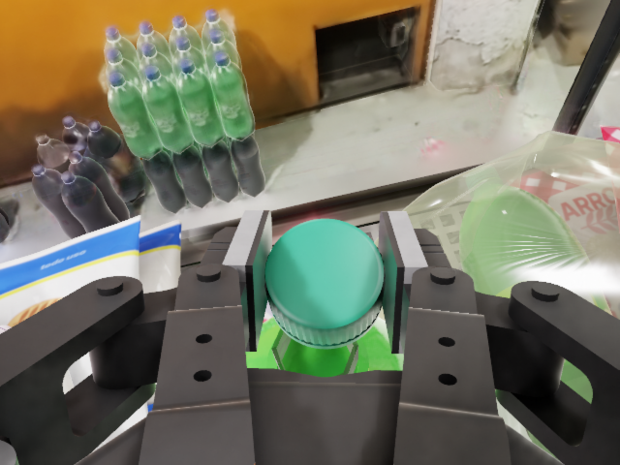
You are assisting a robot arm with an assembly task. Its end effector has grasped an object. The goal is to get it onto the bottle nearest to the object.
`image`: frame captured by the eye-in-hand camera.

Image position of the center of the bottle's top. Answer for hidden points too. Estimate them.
(315, 346)

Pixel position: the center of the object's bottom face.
(325, 292)

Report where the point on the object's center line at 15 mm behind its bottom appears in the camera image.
(324, 272)

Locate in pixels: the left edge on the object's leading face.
(269, 299)

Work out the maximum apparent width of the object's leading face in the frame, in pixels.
114 px

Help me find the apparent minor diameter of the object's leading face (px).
107 px

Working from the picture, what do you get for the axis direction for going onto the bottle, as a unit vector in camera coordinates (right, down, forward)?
[0.07, 0.54, 0.84]

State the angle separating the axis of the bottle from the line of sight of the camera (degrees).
21°

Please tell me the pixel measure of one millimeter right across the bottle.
3.3

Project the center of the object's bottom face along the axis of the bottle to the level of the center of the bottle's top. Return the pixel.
(328, 323)

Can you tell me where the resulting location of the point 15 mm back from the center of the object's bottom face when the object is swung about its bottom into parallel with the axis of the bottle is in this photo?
(323, 266)

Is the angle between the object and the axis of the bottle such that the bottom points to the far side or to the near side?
far side

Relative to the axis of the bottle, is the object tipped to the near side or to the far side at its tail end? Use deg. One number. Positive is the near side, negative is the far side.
6

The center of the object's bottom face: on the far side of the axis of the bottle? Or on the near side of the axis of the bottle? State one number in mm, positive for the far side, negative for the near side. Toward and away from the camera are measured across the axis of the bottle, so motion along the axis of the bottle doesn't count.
7

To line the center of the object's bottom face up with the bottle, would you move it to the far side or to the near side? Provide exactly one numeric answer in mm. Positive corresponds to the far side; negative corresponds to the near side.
-7
